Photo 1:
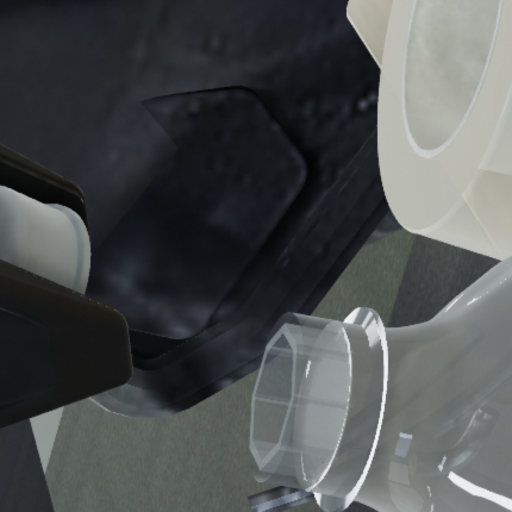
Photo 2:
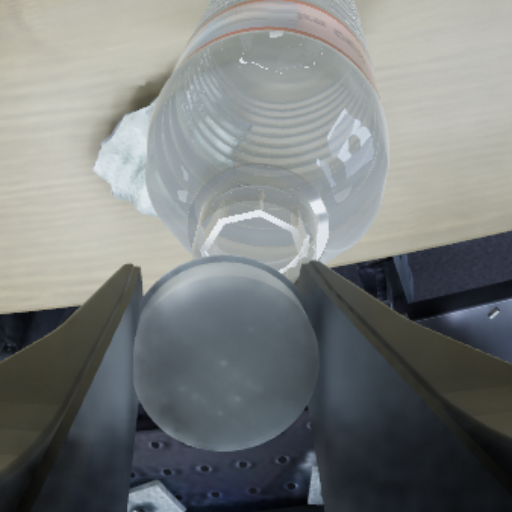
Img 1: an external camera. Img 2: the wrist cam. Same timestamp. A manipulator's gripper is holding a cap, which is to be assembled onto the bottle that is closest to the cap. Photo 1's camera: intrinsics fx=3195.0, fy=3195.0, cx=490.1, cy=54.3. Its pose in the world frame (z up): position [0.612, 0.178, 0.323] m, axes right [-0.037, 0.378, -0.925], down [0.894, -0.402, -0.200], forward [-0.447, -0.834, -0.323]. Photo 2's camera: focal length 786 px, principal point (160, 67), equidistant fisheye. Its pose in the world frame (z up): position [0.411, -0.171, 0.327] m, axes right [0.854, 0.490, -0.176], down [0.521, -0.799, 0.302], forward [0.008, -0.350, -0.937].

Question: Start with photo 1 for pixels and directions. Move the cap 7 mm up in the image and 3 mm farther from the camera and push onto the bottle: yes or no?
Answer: No. That move goes the wrong way. Swing the cap's rear end 12° down in the image and 20° farther from the camera, pivoting on its leading end. Move the cap 7 mm down in the image and 3 mm farther from the camera. Then guide it straight on.
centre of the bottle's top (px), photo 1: (272, 396)
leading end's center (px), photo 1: (26, 300)
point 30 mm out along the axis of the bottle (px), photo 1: (75, 362)
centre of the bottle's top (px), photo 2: (254, 256)
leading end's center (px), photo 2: (222, 344)
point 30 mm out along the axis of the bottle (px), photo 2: (240, 347)
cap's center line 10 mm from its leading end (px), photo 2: (225, 364)
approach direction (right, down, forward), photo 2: [0.18, -0.30, 0.94]
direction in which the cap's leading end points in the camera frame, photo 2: [0.03, 0.07, 1.00]
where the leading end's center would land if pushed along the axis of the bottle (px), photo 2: (244, 223)
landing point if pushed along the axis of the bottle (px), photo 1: (287, 347)
